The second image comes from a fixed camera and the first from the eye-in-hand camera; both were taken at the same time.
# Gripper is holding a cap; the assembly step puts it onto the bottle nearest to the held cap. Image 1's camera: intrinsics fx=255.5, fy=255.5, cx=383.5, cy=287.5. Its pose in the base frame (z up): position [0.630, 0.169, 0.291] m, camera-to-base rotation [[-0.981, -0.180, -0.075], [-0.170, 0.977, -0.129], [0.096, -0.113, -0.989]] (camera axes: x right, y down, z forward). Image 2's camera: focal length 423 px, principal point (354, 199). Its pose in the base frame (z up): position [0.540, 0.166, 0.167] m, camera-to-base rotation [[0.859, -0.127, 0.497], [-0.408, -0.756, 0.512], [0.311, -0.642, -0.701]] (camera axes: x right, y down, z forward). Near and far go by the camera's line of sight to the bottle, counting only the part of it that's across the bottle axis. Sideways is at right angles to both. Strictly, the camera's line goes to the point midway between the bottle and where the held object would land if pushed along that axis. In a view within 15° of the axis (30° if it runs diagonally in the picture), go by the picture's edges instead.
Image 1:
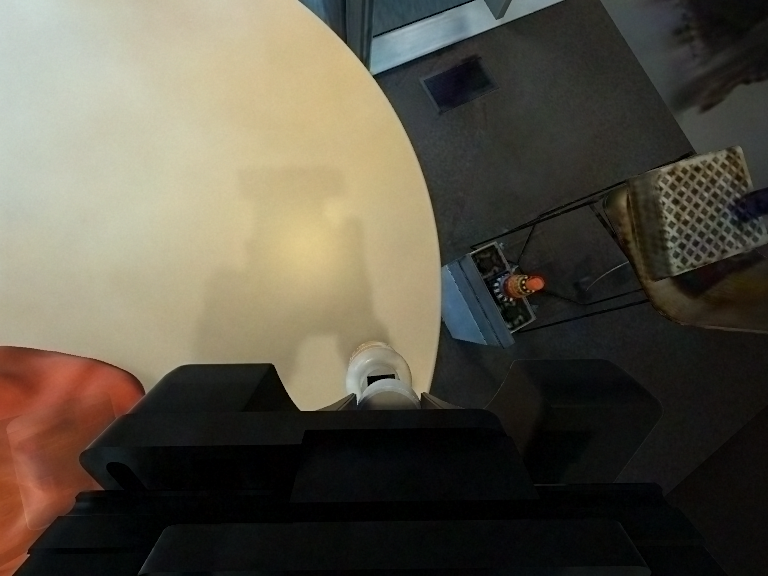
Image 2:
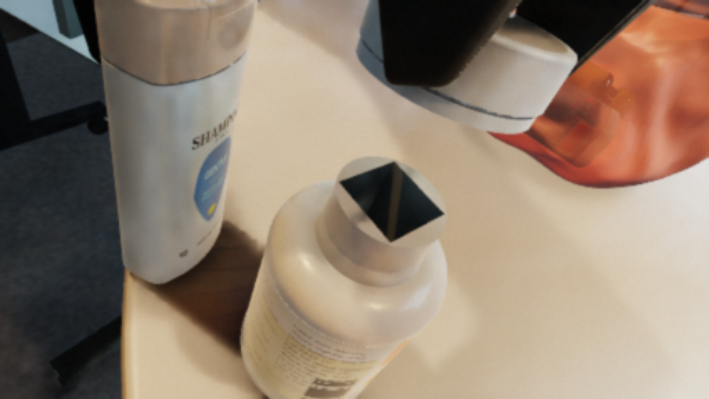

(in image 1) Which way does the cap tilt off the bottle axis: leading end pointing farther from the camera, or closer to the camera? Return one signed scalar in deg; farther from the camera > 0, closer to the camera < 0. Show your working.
If it were straight, the cap would be seen about 20° from end-on
It's seen about 26° from end-on
Its tail end leans 26 - 20 = 6° farther from the camera, so its leading end points closer to the camera
Answer: -6

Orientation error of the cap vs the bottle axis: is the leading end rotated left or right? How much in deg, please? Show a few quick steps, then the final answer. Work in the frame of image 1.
Leading end at (389, 409)
10 mm back along its center line: (389, 417)
If it were straight, that would be at (391, 415)
The difference has a component of 2.7 px left
At about 1.76 px/mm, that's 2.7 / 1.76 = 1.5 mm
Its tail end leans asin(1.5 / 10) = 9° that way, so its leading end points right
Answer: Right, 9 degrees

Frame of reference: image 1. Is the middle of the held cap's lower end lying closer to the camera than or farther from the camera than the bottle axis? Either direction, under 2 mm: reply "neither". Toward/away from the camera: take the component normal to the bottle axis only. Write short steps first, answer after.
Image 1: leading end at (389, 409), bottle at (381, 389)
Image 2: leading end at (444, 81), bottle at (392, 198)
Let g be the gap along the axis, d the offset away from image 1's camera, and s the offset to the right in image 1
s ≈ 0.7 mm
In image 1 it looks 12.2 mm out along the axis: 0.27 g + 0.96 d - 0.01 s = 12.2
In image 2 it looks 25.8 mm out along the axis: 0.74 g + 0.13 d - 0.65 s = 25.8
Solving: g = 35.0 mm, d = 2.9 mm
Answer: Farther
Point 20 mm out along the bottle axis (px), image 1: (384, 397)
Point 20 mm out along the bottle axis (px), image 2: (425, 141)
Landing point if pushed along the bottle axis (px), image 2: (383, 193)
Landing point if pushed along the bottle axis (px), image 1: (383, 392)
